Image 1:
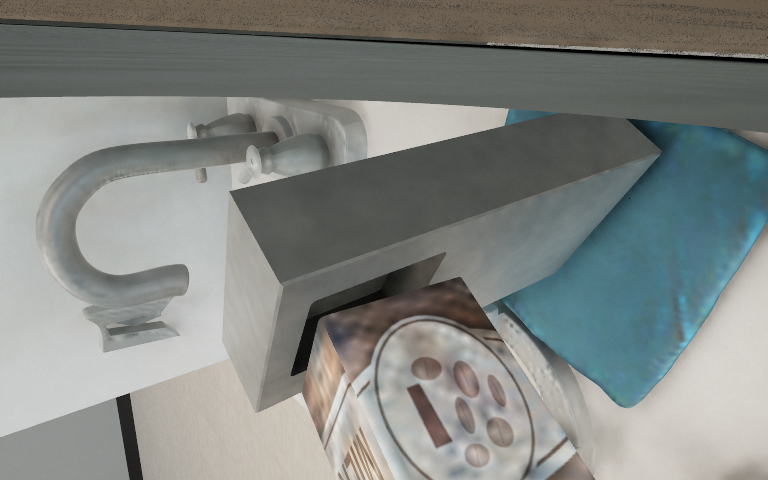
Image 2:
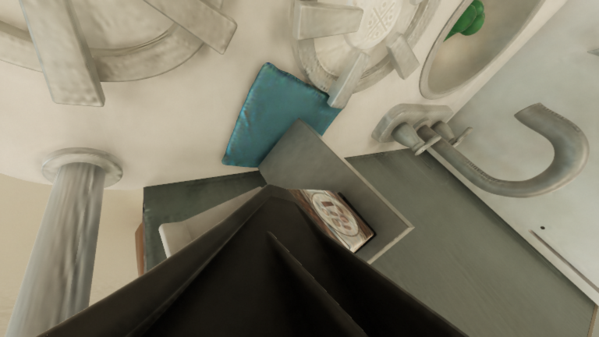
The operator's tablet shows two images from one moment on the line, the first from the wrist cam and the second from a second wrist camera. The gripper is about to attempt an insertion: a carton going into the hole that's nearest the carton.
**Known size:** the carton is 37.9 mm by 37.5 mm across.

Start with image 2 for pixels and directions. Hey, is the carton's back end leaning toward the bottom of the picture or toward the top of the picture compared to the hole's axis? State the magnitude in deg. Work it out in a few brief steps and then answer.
Leading end at [334, 229]
10 mm back along its center line: [327, 231]
If it were straight, that would be at [327, 229]
The difference has a component of 2.0 px toward the bottom of the picture
At about 1.64 px/mm, that's 2.0 / 1.64 = 1.2 mm
Its back end leans asin(1.2 / 10) = 7° that way, so its leading end points toward the top of the picture
Answer: 7° down
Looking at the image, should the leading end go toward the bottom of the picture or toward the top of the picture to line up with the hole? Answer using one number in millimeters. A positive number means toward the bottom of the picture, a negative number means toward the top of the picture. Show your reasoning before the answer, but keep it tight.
Leading end at [334, 229], hole at [337, 229]
Gap along the axis ≈ 6.5 mm
Pushed straight in, it lands at [338, 229]
Its miss has a component of 0.3 px toward the top of the picture
Scale that way ≈ 1.48 px/mm
Offset = 0.3 / 1.48 = 0.2 mm
Answer: 0.2
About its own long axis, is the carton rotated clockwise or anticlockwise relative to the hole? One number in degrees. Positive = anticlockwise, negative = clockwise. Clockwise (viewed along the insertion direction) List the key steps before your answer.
Across its leading end, its midline runs from [316, 208] to [353, 252]
Matched to the hole, that would run from [317, 208] to [353, 253]
So it's rolled about 1° anticlockwise
Answer: 1
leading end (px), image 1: [378, 337]
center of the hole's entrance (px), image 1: [366, 316]
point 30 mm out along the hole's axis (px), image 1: [430, 420]
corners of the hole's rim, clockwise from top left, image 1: [311, 302], [448, 250], [404, 326], [289, 377]
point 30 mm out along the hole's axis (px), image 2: [316, 230]
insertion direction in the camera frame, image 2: [0.58, 0.23, 0.78]
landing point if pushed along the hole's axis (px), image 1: [365, 317]
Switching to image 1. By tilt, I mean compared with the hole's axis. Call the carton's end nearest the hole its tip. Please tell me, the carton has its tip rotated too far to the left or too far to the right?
Too far to the right.
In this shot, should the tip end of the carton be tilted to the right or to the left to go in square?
It should be tilted to the left.
